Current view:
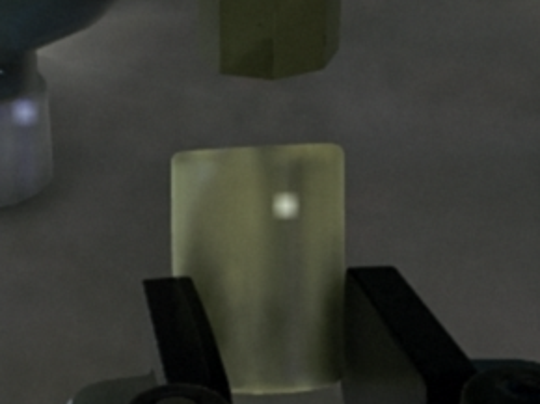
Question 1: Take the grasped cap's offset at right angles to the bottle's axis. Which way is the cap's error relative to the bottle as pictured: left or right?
Left

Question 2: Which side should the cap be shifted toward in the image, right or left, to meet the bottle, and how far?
Right, 1.6 mm

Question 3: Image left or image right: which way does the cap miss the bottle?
Image left

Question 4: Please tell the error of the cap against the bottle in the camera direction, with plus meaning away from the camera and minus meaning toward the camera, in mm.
-11.9 mm

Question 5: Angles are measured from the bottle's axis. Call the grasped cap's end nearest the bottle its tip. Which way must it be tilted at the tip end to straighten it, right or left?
right

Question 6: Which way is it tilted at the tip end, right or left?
left

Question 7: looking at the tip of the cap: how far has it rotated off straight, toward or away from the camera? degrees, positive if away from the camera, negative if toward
+27°

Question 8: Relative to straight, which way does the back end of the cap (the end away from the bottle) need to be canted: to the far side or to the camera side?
Far side

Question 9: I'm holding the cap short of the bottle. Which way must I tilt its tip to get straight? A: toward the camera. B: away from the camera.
A
